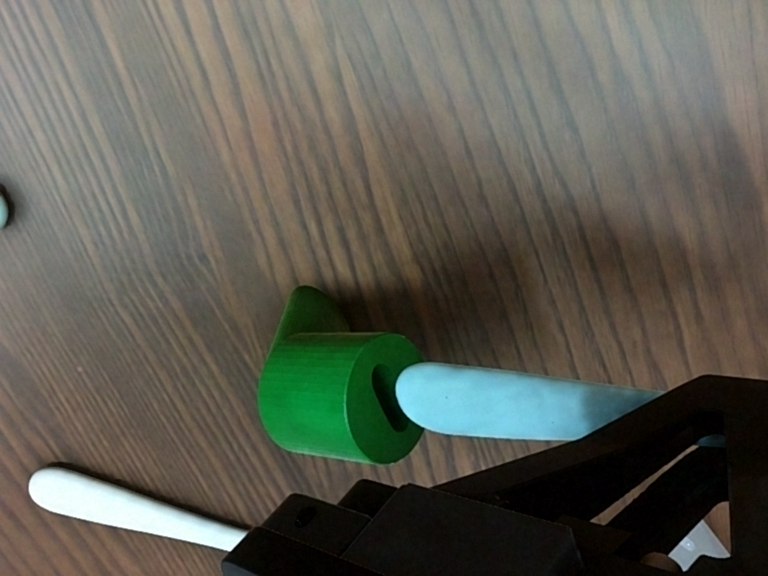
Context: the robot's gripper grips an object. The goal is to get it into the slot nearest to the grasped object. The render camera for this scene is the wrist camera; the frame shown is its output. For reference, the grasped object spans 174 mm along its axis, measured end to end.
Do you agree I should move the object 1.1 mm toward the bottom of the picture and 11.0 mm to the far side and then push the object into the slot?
Not yet. Tilt the object's tail end 7° to the near side, pivoting on its leading end. Then make that move, and push it straight in.
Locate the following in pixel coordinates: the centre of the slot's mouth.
(390, 398)
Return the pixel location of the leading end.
(399, 395)
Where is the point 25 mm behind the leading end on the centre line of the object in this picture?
(481, 402)
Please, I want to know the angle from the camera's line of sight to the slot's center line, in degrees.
49
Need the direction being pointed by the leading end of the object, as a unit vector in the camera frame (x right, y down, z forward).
[-0.82, 0.00, 0.57]
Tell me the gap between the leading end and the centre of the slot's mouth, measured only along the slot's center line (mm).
12.5
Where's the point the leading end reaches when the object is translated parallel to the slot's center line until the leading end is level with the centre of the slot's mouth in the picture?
(366, 392)
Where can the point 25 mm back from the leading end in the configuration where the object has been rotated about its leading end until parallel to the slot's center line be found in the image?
(475, 400)
